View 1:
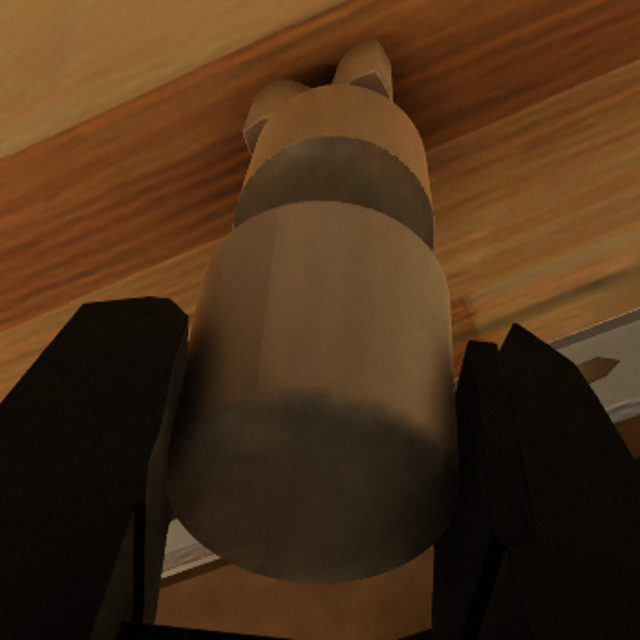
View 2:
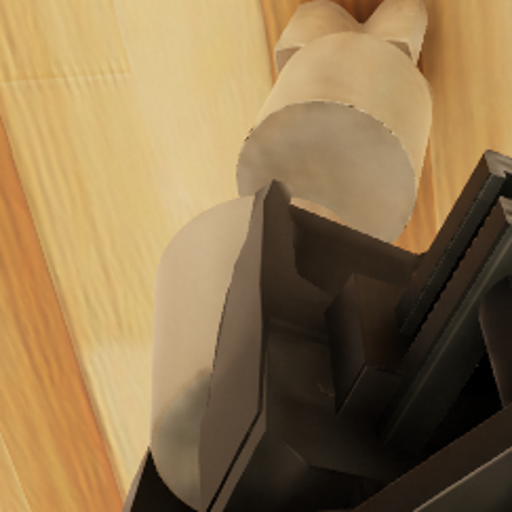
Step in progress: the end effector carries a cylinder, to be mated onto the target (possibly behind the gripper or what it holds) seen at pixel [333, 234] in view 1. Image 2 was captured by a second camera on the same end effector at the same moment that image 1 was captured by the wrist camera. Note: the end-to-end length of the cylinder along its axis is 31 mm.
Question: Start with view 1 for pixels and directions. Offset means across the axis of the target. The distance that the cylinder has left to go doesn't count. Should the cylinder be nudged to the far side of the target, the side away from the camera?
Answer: Yes
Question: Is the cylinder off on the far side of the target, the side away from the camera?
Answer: No
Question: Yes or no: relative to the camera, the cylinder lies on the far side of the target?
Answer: No
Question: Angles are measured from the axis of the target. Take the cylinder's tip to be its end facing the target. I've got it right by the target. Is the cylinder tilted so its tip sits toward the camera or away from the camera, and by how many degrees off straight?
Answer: Tip toward the camera, 15.9°
